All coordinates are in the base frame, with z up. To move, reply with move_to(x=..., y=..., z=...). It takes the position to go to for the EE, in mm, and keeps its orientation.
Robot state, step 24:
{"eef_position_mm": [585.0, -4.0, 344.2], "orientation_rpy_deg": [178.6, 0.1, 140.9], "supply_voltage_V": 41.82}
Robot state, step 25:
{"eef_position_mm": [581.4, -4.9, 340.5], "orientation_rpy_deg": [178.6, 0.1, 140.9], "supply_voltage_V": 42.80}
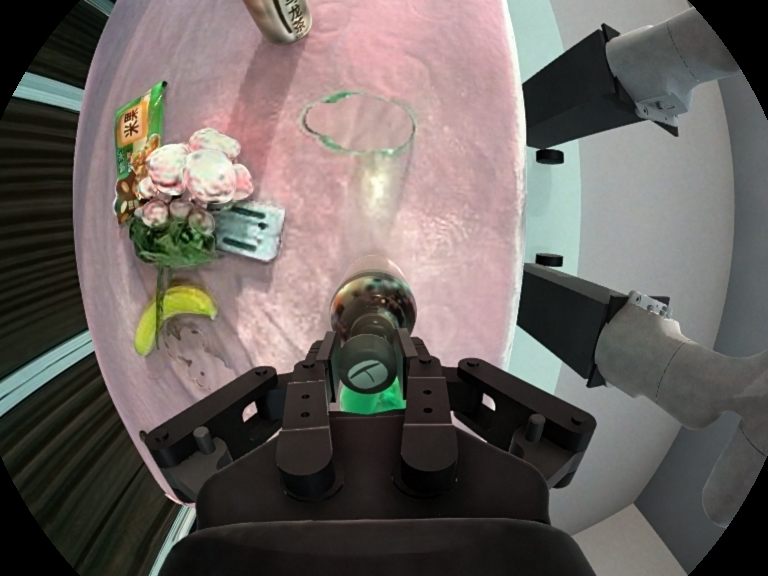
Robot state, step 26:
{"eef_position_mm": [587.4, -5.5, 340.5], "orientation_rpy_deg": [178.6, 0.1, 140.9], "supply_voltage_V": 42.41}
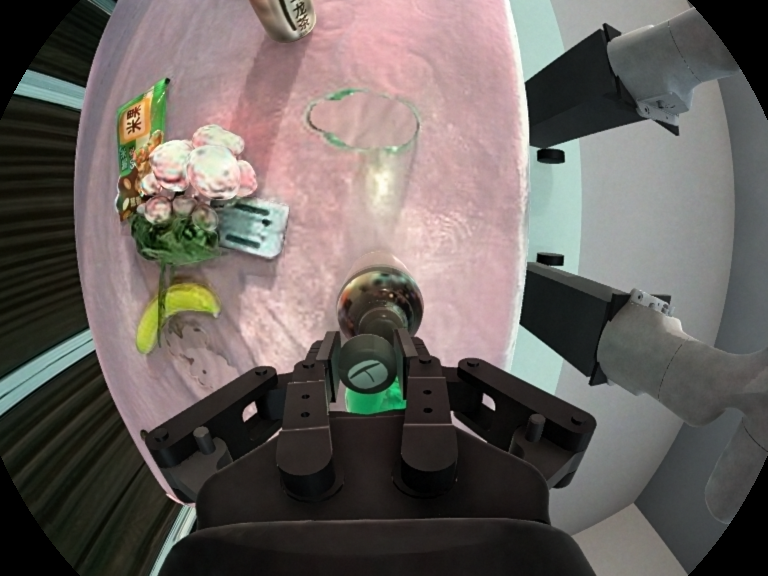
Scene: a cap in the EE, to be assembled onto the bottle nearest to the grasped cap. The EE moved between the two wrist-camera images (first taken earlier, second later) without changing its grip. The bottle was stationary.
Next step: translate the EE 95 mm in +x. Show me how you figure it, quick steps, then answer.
Now at [587.4, -5.5, 340.5]
Move by [95.0, 0.0, 0.0]
x: 587.4 + 95.0 = 682.4
y: -5.5 + 0.0 = -5.5
z: 340.5 + 0.0 = 340.5
So: move_to(x=682.4, y=-5.5, z=340.5)
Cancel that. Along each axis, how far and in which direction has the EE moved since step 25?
[6.0, -0.6, 0.0]
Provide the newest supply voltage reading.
42.41 V
